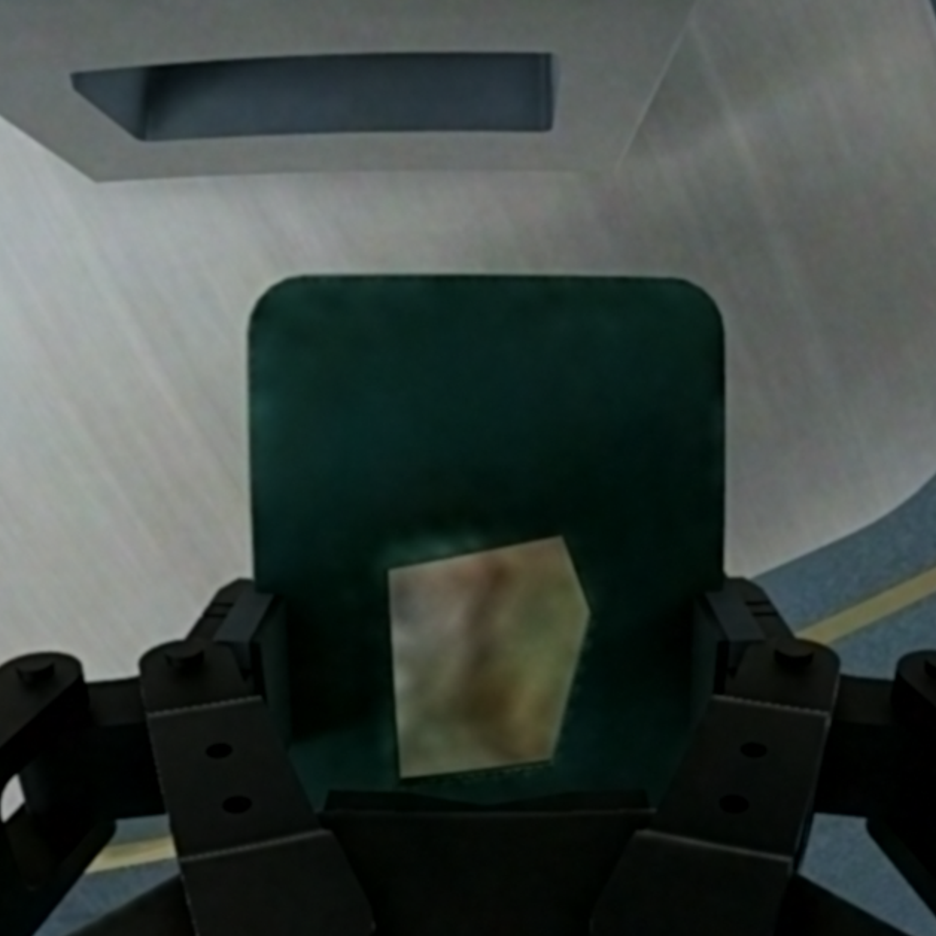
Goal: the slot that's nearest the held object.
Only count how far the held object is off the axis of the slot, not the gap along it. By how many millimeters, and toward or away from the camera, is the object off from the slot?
1.6 mm away from the camera.
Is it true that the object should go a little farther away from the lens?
No
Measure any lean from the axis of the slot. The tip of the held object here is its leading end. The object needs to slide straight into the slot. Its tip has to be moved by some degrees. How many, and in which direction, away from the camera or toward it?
2 degrees, away from the camera.
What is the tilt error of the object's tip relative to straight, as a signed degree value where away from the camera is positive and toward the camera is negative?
-2°
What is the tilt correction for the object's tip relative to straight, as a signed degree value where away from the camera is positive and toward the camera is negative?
+2°
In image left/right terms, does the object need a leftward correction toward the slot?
Yes
